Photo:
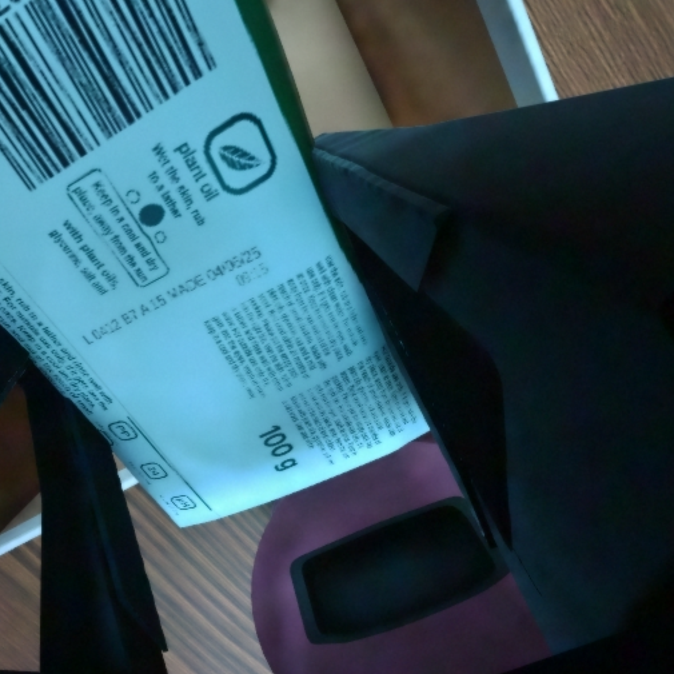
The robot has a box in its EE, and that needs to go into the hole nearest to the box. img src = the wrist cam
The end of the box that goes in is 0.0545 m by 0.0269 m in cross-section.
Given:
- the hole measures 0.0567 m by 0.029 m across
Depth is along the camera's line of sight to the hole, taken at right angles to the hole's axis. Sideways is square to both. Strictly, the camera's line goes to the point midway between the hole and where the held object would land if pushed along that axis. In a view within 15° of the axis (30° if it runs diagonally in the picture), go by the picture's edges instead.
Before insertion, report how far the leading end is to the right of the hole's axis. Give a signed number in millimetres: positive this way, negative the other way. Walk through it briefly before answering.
Leading end at [294, 452], hole at [391, 569]
Gap along the axis ≈ 73.7 mm
Pushed straight in, it lands at [372, 573]
Its miss has a component of 18.5 px to the left
Scale that way ≈ 3.16 px/mm
Offset = 18.5 / 3.16 = 5.9 mm
Answer: -5.9
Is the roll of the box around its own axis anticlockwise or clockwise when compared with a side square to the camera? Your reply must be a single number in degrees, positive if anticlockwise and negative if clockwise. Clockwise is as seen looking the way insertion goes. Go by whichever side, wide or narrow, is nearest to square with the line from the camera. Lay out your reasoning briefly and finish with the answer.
Across its leading end, its midline runs from [185, 498] to [416, 401]
Square to the camera, that would run from [187, 519] to [402, 385]
So it's rolled about 14° clockwise
Answer: -14
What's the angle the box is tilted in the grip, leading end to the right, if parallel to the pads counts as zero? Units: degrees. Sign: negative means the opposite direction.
+1
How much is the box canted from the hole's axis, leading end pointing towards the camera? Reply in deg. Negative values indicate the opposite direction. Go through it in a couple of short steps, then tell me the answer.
Leading end at [294, 452]
50 mm back along its center line: [164, 244]
If it were straight, that would be at [175, 267]
The difference has a component of 32.4 px further from the camera
At about 3.12 px/mm, that's 32.4 / 3.12 = 10.4 mm
Its tail end leans asin(10.4 / 50) = 12° that way, so its leading end points nearer to the camera
Answer: +12
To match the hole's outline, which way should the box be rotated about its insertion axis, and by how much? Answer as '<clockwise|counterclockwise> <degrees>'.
counterclockwise 4
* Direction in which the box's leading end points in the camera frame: [0.45, 0.70, 0.56]
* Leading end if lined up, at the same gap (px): [322, 445]
